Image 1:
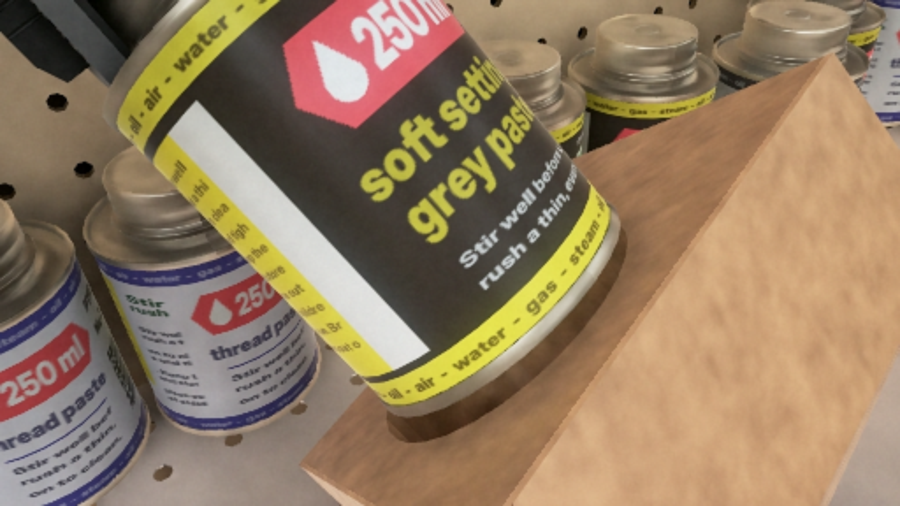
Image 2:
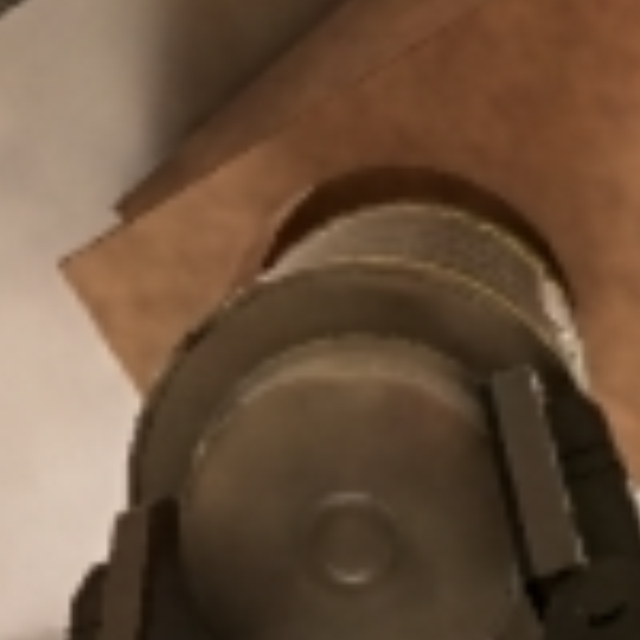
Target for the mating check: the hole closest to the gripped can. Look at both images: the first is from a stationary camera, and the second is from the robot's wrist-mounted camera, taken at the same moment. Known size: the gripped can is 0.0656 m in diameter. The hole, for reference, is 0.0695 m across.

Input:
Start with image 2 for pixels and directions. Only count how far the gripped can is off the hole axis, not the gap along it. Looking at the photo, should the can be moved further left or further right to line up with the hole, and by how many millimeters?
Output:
Further left, 2.8 mm

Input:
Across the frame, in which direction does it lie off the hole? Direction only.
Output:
right

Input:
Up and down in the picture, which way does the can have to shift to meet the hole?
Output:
Up

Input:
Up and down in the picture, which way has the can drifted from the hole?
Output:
Down

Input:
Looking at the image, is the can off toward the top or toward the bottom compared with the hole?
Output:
It's off toward the bottom of the image.
